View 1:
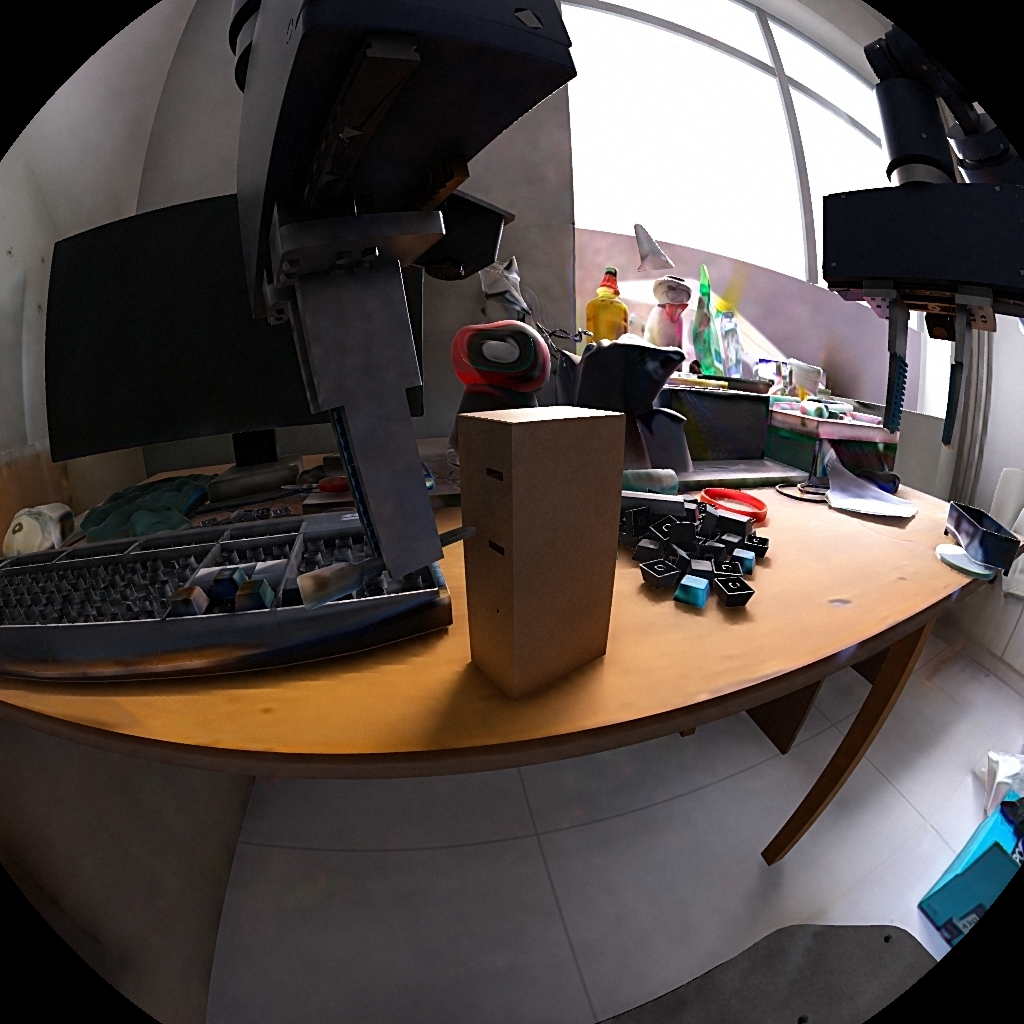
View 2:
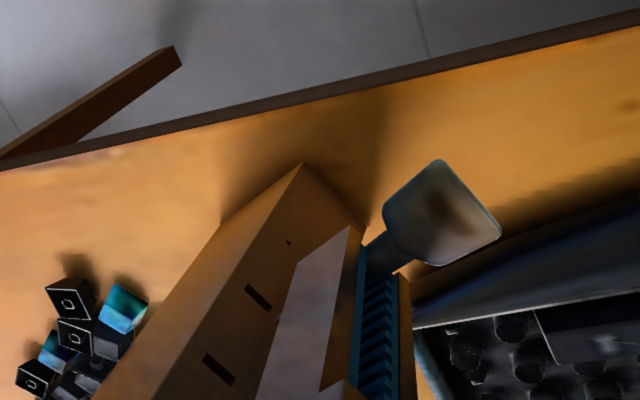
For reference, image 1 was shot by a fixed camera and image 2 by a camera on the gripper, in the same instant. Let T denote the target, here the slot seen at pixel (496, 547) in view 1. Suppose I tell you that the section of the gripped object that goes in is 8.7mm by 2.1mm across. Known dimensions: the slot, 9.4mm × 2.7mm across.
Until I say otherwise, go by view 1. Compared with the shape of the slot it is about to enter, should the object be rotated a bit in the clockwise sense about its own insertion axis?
Yes
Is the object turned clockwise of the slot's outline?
No.
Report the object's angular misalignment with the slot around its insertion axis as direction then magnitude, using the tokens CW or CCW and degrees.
CCW 5
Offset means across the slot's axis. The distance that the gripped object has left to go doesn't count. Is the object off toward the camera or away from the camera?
away from the camera
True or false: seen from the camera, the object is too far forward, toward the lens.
False
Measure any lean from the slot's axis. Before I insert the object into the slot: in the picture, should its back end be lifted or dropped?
Lifted
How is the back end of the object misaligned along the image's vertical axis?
Tilted down
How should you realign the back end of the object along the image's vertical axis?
Tilt it up
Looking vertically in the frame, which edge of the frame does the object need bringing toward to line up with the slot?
The bottom edge
